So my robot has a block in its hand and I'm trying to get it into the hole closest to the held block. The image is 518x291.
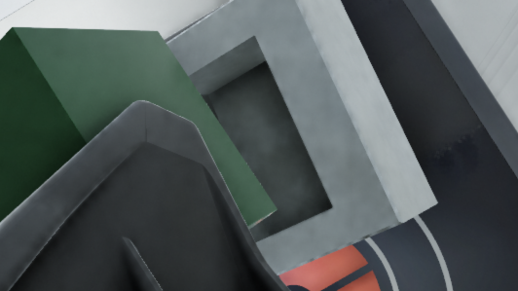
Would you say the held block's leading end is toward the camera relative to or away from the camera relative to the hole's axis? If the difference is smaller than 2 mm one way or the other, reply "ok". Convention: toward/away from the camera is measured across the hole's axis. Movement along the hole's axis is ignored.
ok
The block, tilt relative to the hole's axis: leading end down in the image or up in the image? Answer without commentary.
Up
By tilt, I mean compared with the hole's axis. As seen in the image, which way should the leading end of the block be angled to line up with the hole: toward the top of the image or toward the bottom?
bottom
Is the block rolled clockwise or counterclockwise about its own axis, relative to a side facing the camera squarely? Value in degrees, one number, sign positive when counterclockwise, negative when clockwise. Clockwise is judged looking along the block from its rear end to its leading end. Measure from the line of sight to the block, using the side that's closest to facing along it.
20
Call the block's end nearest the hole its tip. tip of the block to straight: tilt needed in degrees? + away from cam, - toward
-2°
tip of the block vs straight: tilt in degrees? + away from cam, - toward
+2°
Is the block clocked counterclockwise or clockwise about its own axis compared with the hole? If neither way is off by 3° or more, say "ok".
Counterclockwise
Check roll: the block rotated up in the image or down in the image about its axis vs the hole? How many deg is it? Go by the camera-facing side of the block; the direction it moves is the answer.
9° up
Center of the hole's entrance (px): (241, 147)
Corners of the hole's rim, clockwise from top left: (159, 93), (254, 35), (333, 207), (228, 255)
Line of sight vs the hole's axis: 28°
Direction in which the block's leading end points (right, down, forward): [0.42, -0.14, 0.90]
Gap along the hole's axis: 28.2 mm
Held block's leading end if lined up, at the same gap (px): (169, 155)
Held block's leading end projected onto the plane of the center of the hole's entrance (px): (239, 149)
